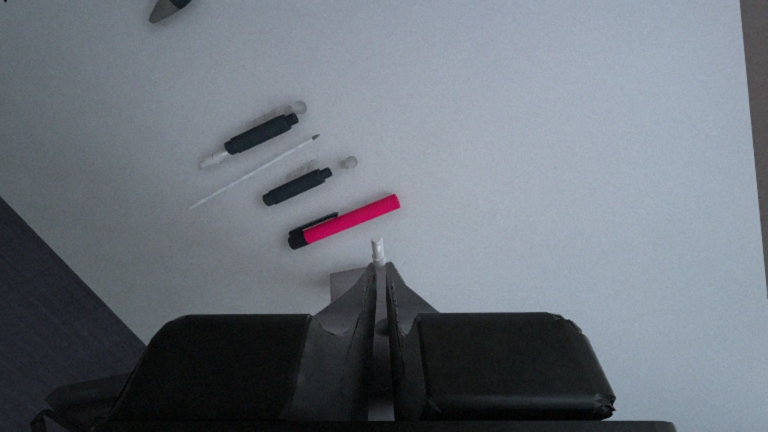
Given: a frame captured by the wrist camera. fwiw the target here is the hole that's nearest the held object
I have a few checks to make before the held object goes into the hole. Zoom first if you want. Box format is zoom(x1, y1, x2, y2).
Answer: zoom(270, 180, 470, 380)
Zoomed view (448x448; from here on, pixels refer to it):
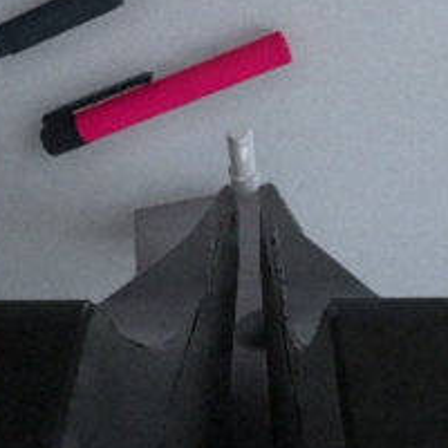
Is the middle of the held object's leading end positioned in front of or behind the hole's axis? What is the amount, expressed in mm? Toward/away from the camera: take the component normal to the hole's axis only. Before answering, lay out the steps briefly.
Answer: Leading end at [246, 196], hole at [263, 328]
Gap along the axis ≈ 29.6 mm
Pushed straight in, it lands at [261, 305]
Its miss has a component of 23.6 px away from the viewer
Scale that way ≈ 2.91 px/mm
Offset = 23.6 / 2.91 = 8.1 mm
Answer: behind, 8.1 mm
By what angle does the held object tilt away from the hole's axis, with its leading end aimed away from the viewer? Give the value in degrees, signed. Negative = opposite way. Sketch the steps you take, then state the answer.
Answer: If it were straight, the held object would be seen about 61° from end-on
It's seen about 35° from end-on
Its tail end leans 61 - 35 = 26° toward the viewer, so its leading end points away from the viewer
Answer: 26
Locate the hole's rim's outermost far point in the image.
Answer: [261, 311]
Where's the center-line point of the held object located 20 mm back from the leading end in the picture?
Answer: [239, 138]
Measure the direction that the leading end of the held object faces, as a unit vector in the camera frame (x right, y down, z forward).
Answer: [0.06, 0.70, 0.71]
